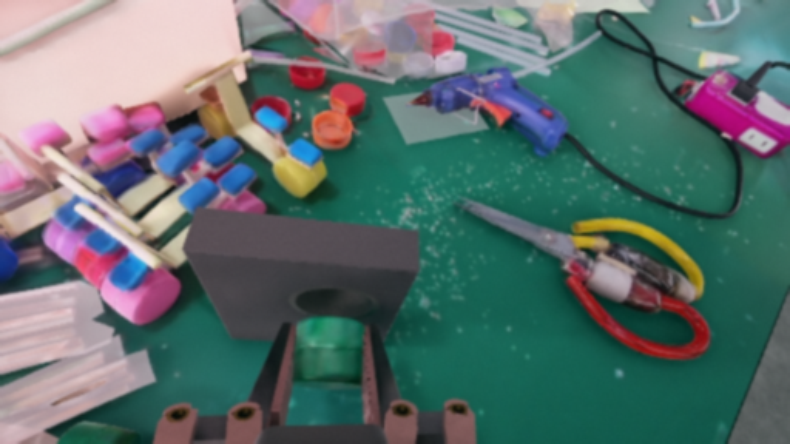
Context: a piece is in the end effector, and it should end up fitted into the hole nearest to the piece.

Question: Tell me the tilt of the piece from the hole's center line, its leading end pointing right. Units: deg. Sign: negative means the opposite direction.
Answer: 0

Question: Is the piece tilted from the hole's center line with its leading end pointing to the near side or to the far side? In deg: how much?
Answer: Near side, 4°

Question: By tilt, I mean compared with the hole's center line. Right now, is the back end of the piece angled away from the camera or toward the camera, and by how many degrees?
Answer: Away from the camera, 4 degrees

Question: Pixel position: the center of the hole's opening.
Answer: [334, 304]

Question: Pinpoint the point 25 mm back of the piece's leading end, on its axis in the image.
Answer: [326, 382]

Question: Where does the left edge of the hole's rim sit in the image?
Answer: [294, 301]

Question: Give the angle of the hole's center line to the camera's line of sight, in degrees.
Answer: 69°

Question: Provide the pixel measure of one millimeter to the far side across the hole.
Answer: 0.8

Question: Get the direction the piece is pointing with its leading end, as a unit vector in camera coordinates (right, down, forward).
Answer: [0.02, -0.87, 0.49]

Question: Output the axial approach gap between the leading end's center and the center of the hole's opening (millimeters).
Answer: 10 mm

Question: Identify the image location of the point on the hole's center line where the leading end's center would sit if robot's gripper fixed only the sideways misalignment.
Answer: [332, 324]

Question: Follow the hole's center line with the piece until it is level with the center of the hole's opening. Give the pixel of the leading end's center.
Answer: [333, 304]

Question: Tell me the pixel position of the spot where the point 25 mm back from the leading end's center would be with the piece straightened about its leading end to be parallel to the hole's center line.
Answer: [325, 381]

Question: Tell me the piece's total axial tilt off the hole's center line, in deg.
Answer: 4°

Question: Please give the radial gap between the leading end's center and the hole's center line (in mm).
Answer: 0 mm
